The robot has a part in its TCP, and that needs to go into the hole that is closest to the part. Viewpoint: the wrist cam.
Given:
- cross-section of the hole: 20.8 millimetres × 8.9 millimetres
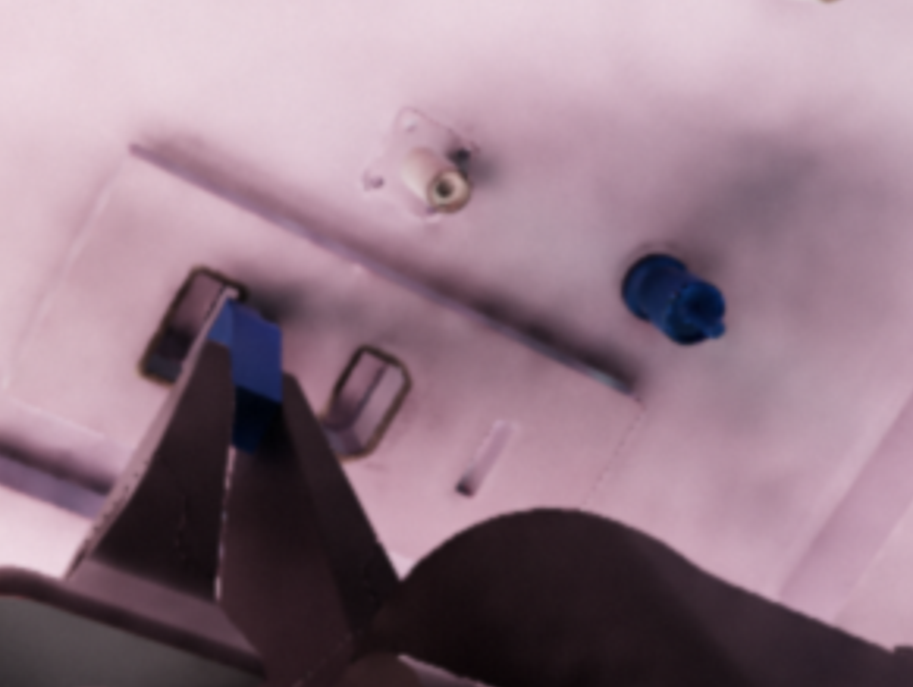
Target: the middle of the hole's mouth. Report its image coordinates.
(192, 330)
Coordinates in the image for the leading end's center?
(219, 346)
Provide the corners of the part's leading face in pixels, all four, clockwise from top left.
(227, 295), (258, 309), (212, 395), (180, 382)
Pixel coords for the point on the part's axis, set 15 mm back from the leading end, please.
(231, 385)
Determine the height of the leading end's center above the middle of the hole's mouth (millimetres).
0.8
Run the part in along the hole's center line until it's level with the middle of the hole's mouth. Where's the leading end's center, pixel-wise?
(218, 344)
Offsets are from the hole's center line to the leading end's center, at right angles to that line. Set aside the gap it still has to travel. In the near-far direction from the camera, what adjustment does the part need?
Move it nearer the camera.
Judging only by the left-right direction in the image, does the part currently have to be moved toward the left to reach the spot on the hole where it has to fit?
Yes
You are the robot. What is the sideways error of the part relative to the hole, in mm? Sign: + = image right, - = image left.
+4.0 mm
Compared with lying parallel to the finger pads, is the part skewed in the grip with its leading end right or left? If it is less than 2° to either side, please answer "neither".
neither
